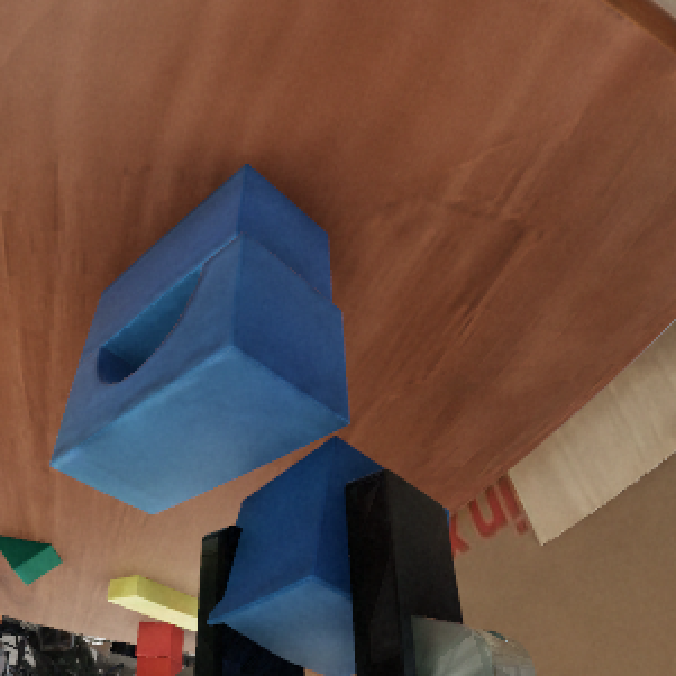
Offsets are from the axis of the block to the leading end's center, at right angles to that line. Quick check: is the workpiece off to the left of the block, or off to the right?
It's off to the right.
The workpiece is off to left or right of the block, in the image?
Right
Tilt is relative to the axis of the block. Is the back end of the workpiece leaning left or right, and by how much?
Left, 10°
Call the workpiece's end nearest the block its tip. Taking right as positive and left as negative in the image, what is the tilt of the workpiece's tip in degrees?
10°
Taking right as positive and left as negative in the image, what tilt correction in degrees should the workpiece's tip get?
-10°
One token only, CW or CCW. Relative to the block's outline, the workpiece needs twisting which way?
CW
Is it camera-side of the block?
No.
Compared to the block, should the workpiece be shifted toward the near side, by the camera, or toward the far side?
Toward the near side, 6 mm.
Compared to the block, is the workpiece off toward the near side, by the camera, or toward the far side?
Toward the far side, 6 mm.
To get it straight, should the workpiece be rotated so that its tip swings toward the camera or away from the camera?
Toward the camera
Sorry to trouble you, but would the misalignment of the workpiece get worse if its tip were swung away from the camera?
Yes
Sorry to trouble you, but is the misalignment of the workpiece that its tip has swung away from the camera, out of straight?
Yes
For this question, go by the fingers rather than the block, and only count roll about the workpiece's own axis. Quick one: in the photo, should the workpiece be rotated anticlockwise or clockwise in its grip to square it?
It should be rotated clockwise in its grip.
